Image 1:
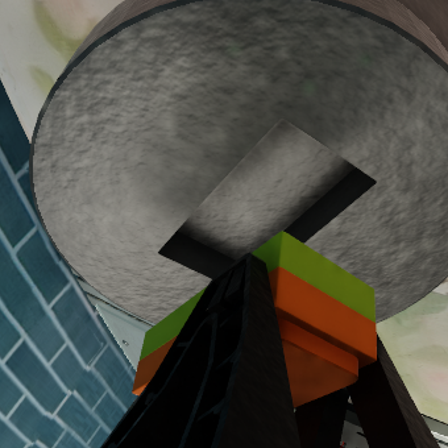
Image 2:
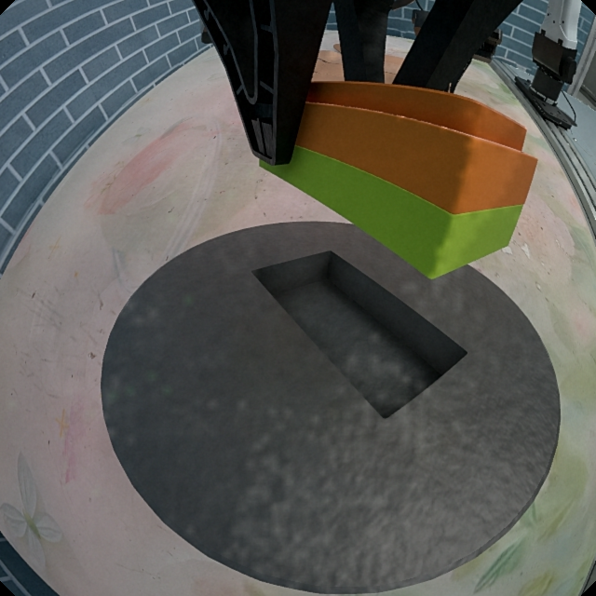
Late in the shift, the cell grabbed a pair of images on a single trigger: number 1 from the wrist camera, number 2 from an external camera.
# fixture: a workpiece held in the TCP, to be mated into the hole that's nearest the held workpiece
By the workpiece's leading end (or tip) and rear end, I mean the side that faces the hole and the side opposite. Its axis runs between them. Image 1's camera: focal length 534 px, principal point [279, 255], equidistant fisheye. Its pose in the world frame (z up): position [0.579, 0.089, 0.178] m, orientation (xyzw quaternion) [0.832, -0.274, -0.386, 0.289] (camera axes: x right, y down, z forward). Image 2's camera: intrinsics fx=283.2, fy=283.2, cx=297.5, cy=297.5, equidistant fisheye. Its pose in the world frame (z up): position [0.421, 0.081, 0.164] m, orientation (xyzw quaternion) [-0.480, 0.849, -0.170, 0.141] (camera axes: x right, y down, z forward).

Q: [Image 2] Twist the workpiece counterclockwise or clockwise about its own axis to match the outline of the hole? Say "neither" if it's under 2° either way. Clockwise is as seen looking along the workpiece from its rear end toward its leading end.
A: Counterclockwise
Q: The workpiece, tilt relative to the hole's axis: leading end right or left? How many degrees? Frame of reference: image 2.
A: 1° left
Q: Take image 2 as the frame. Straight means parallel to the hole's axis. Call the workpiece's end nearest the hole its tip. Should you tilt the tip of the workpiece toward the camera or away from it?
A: toward
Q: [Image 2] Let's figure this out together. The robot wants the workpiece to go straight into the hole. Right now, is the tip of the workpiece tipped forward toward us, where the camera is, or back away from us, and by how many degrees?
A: Back away from us, 4 degrees.
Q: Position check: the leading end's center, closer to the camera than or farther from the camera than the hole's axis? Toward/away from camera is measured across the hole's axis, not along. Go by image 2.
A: Closer
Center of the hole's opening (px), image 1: [259, 219]
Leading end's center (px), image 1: [249, 314]
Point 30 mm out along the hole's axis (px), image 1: [256, 296]
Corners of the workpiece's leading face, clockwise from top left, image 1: [144, 332], [282, 229], [375, 289], [226, 370]
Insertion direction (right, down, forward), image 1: [0.00, -0.75, 0.66]
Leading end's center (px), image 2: [368, 192]
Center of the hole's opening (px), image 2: [350, 308]
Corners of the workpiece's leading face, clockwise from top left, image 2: [258, 166], [341, 159], [508, 245], [430, 280]
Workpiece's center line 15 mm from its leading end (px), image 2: [376, 131]
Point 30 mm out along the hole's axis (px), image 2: [366, 214]
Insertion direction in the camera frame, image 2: [-0.04, 0.80, 0.59]
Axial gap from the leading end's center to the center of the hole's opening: 36.3 mm
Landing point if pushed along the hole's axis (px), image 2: [348, 311]
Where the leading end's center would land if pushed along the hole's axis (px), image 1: [253, 219]
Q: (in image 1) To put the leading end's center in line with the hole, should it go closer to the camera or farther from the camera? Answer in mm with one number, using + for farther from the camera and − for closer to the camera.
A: +0.1
